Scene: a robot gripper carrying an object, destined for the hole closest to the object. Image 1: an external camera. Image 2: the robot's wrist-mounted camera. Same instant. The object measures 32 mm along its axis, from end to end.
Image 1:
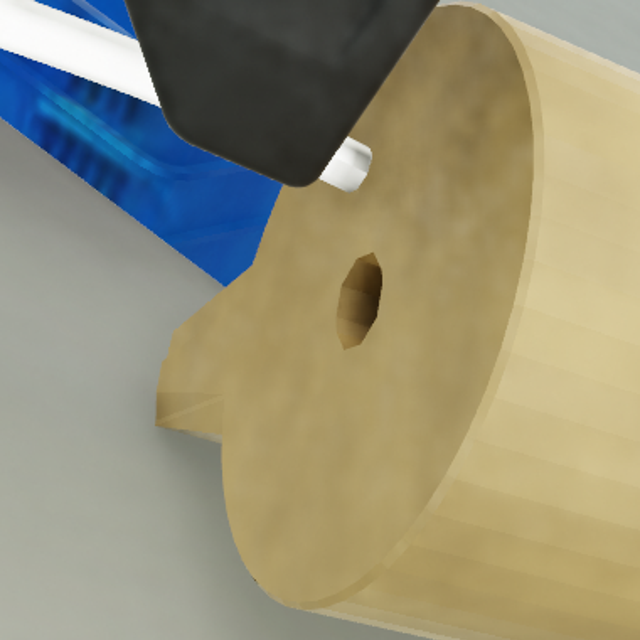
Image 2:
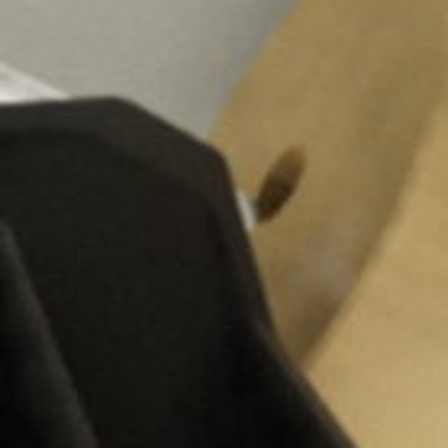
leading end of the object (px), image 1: (361, 171)
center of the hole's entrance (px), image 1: (358, 301)
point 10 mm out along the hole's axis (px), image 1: (252, 266)
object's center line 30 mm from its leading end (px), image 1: (7, 21)
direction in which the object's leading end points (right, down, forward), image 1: [0.82, 0.28, 0.51]
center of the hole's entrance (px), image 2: (279, 183)
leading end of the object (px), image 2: (245, 221)
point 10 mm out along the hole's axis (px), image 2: (188, 136)
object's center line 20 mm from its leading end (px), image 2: (51, 119)
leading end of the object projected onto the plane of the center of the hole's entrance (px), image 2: (292, 245)
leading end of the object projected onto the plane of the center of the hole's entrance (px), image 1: (412, 189)
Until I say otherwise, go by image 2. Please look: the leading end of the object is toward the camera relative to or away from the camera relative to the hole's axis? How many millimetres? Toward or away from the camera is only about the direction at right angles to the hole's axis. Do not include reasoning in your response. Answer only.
toward, 9.7 mm
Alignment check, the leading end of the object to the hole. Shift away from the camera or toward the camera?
away
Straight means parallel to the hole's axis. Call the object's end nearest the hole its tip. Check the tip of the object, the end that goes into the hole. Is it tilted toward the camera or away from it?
Away from it
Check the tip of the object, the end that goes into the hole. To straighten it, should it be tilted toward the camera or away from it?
Toward the camera
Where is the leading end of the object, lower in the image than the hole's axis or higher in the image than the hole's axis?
lower
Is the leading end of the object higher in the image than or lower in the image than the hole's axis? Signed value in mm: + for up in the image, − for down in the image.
-4.5
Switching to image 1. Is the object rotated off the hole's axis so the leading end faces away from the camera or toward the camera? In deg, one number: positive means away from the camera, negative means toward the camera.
-1.1
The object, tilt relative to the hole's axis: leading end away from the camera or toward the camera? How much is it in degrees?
toward, 1.1 degrees
